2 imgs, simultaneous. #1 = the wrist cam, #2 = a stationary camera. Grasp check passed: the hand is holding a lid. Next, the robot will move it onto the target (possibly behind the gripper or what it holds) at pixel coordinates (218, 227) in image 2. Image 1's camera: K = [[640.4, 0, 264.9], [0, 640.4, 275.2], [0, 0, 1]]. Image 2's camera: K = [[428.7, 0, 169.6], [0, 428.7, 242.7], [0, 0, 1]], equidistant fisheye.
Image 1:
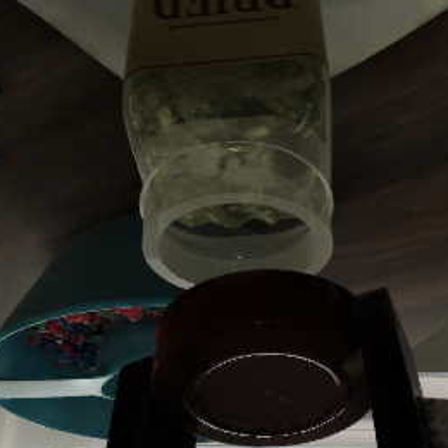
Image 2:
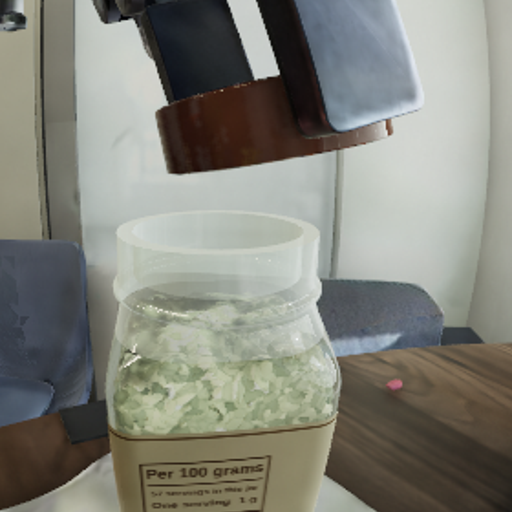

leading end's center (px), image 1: (265, 342)
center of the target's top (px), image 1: (238, 251)
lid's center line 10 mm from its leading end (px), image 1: (266, 384)
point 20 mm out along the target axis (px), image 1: (239, 343)
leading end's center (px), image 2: (280, 150)
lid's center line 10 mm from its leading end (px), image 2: (269, 99)
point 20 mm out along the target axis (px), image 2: (217, 118)
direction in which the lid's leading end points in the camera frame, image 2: [0.22, 0.95, 0.24]
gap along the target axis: 14 mm
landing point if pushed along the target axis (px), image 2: (278, 222)
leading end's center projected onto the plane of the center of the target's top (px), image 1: (263, 282)

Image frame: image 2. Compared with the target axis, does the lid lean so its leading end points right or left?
right

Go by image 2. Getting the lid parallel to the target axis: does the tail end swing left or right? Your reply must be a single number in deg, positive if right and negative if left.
+11.5

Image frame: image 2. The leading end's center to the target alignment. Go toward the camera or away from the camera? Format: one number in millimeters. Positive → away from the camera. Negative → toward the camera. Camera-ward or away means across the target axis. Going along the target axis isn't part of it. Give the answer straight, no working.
-7

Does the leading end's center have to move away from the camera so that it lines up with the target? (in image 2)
no

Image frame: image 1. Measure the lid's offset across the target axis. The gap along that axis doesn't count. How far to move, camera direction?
12 mm toward the camera.

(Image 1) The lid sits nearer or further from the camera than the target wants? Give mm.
Further, 12 mm.
